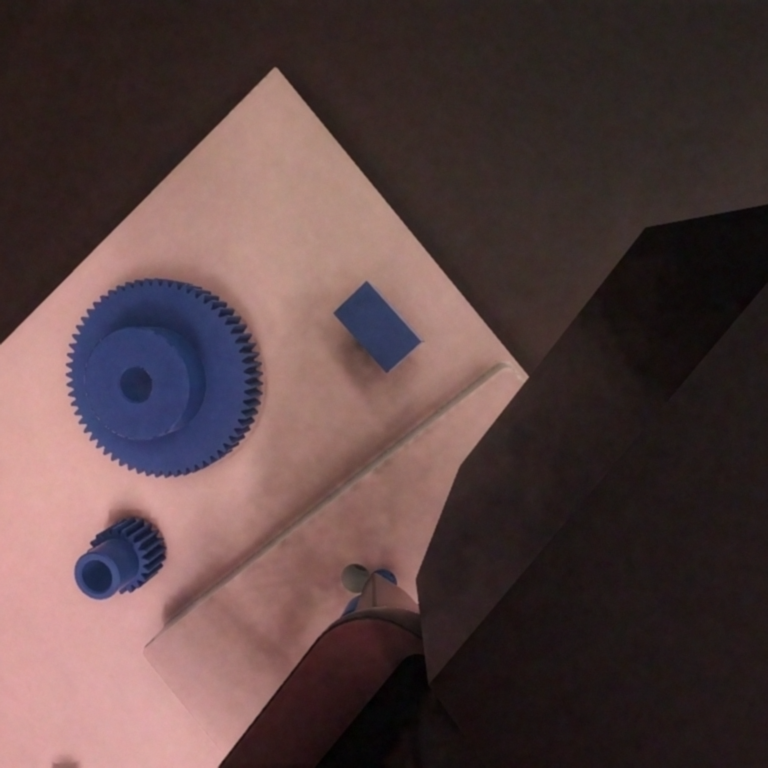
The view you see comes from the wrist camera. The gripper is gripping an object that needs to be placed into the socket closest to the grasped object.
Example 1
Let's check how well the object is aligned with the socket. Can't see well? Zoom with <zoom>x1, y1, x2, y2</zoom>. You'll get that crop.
<zoom>330, 530, 460, 660</zoom>
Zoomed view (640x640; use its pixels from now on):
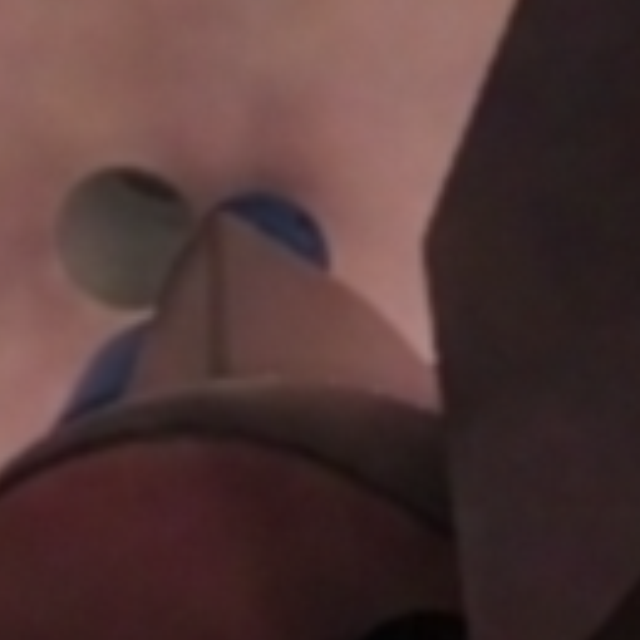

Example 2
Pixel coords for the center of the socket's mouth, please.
(125, 240)

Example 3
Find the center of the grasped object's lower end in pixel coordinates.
(261, 257)

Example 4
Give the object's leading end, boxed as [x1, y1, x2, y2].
[192, 190, 330, 324]

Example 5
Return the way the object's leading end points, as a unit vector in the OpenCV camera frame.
[0.17, -0.06, 0.98]

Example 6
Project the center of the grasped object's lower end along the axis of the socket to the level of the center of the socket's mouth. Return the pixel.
(265, 243)

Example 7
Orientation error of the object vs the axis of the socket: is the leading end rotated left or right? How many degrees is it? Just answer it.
3 degrees right

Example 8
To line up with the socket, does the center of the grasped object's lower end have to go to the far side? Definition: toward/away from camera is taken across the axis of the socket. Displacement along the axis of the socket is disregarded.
yes

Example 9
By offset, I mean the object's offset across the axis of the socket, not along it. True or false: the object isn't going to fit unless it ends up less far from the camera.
False

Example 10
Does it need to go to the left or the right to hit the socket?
left

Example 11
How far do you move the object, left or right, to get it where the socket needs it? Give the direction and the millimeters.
8.0 mm left

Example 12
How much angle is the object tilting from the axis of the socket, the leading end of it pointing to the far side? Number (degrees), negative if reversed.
2

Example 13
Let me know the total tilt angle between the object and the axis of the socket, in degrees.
4
